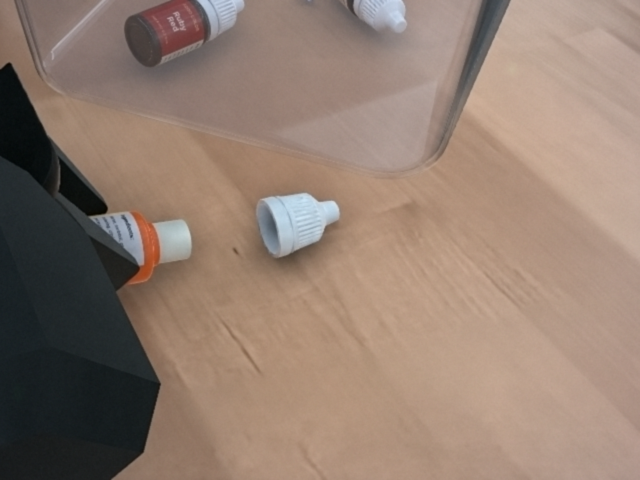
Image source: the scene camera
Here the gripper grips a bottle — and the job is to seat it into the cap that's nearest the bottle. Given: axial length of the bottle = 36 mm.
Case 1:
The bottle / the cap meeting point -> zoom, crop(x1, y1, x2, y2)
crop(110, 110, 320, 320)
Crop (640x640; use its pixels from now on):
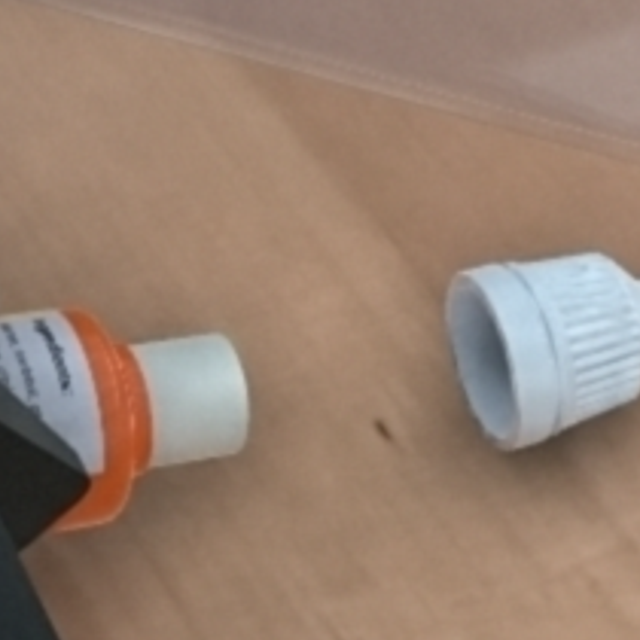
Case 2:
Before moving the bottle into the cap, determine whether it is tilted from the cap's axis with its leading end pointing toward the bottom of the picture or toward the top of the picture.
down
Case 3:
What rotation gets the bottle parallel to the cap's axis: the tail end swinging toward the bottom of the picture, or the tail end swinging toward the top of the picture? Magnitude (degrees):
down, 6 degrees
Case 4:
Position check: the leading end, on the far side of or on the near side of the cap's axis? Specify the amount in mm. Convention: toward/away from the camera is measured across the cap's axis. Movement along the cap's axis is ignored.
near side, 1 mm
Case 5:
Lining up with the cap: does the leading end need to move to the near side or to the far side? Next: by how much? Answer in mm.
far side, 1 mm
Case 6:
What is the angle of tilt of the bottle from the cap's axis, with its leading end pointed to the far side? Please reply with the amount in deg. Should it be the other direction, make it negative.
9
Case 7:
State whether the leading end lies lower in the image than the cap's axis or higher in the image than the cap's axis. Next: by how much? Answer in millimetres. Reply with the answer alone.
higher, 3 mm
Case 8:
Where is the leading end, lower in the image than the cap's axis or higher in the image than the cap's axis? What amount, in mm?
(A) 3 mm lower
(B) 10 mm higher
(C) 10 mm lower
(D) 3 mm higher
D
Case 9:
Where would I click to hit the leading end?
(224, 393)
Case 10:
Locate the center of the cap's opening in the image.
(481, 362)
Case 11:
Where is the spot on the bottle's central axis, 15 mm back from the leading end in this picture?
(59, 419)
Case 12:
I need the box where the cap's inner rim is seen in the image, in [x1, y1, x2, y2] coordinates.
[450, 287, 514, 437]
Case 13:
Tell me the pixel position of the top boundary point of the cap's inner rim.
(460, 286)
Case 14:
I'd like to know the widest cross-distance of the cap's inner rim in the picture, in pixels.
155 px
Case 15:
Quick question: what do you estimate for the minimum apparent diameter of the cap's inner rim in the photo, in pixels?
49 px
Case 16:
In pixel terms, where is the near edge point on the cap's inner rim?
(506, 356)
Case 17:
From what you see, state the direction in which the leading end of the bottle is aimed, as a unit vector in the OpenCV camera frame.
[0.85, -0.15, 0.51]
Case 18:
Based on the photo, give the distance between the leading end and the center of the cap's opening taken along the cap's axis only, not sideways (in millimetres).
24 mm
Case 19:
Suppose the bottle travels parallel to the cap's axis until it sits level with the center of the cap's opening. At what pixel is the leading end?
(475, 325)
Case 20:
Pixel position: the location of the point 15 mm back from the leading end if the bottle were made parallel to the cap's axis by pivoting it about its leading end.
(58, 438)
